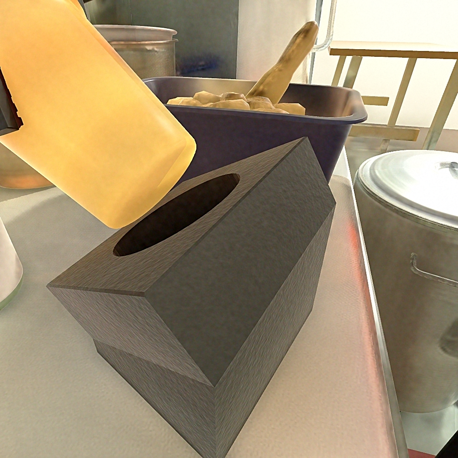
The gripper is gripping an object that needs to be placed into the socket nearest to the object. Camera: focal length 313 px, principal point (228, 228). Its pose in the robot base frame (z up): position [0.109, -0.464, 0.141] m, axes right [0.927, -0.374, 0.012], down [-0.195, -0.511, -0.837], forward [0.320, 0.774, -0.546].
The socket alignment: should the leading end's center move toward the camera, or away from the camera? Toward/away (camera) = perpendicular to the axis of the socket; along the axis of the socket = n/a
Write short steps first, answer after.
Leading end at (157, 187), socket at (176, 211)
Gap along the axis ≈ 11.0 mm
Pushed straight in, it lands at (172, 211)
Its miss has a component of 1.7 px away from the camera
Scale that way ≈ 0.52 px/mm
Offset = 1.7 / 0.52 = 3.3 mm
Answer: Toward

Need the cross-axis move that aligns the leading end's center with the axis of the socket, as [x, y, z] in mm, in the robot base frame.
[0.9, -3.0, 1.6]

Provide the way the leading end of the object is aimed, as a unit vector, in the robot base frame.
[0.55, -0.61, -0.57]

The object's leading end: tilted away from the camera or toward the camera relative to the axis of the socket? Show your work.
If it were straight, the object would be seen about 84° from end-on
It's seen about 104° from end-on
Its back end leans 104 - 84 = 20° away from the camera, so its leading end points toward the camera
Answer: Toward

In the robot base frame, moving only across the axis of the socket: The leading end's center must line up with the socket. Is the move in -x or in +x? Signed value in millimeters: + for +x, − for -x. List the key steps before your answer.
Move right ≈ 1.3 mm, along [0.92, 0.05, 0.40]
Move away from the camera ≈ -3.3 mm, along [0.09, 0.94, -0.33]
x: 1.3 × 0.92 + -3.3 × 0.09 = 0.9 mm
Answer: 0.9

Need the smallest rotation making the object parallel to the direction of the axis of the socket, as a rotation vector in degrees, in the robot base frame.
[20, 14, 3]

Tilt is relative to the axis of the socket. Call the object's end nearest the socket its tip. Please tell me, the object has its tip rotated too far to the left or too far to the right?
Too far to the right.

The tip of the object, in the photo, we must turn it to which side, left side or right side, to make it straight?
left
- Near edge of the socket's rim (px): (187, 226)
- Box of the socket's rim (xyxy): [112, 173, 240, 256]
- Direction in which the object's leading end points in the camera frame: [0.73, 0.69, 0.01]
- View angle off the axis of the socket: 78 deg
